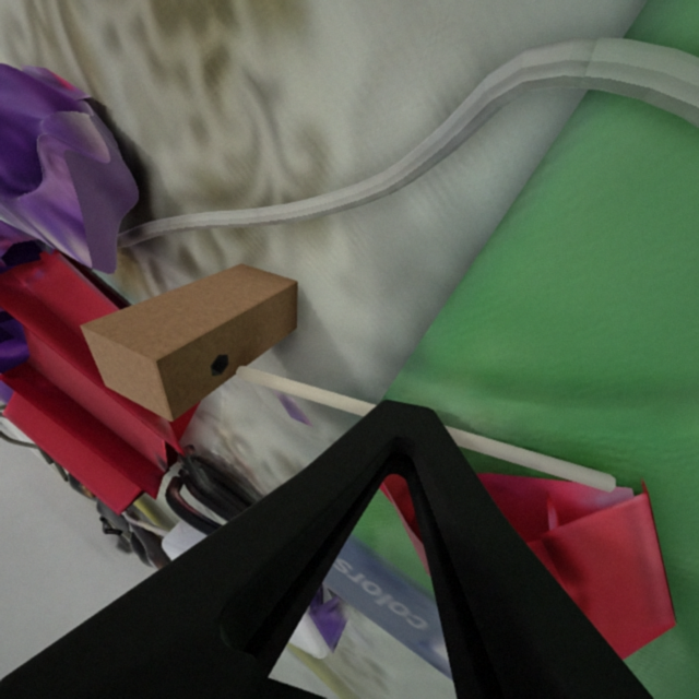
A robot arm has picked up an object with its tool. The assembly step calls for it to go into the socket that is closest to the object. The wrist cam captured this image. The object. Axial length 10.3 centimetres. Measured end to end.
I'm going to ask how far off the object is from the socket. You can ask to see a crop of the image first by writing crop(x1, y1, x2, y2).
crop(190, 320, 310, 440)
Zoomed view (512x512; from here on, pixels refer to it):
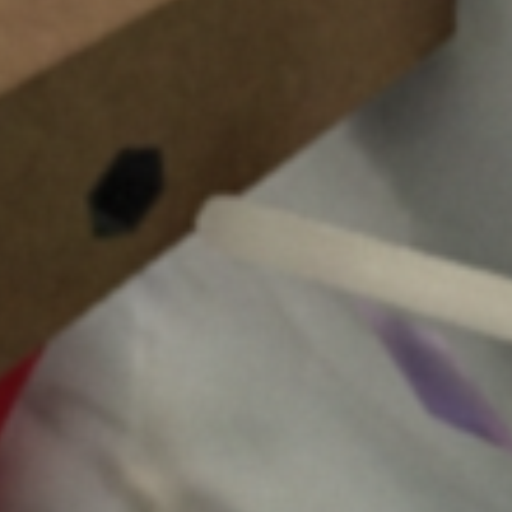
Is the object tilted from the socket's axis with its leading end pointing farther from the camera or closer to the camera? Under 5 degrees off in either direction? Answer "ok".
ok
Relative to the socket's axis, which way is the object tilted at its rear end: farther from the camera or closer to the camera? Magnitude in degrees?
2 degrees farther
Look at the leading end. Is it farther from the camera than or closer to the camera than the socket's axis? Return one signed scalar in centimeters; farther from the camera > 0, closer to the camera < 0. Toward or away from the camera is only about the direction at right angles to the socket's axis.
0.92
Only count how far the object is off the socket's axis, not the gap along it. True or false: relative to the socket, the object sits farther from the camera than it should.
True
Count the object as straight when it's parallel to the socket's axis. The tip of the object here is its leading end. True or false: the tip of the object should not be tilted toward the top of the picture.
False
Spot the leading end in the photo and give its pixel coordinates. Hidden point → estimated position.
x=209, y=218
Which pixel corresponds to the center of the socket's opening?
x=127, y=191
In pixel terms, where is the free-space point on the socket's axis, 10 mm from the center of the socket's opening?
x=244, y=244
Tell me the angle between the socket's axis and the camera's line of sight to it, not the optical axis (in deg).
53
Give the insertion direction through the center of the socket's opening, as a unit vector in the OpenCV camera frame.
[-0.90, -0.33, 0.30]
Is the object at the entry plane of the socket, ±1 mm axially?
yes
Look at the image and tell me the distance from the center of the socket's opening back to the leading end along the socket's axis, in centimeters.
0.06
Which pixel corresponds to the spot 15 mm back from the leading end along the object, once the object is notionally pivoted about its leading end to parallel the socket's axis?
x=376, y=292
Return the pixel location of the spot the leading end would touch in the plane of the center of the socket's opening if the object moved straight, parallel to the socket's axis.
x=203, y=215
